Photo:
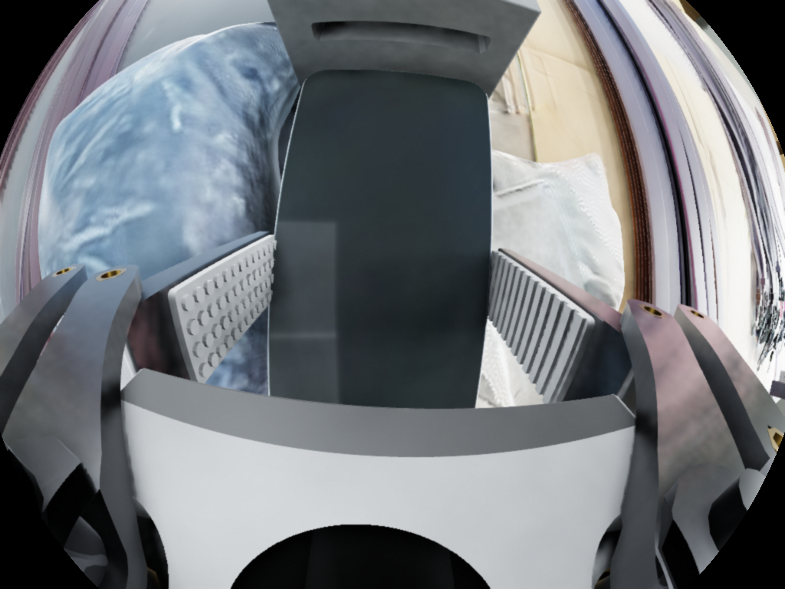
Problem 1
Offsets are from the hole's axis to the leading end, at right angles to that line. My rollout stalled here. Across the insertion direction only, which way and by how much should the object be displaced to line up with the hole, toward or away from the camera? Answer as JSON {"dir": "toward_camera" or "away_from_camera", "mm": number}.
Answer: {"dir": "toward_camera", "mm": 7}
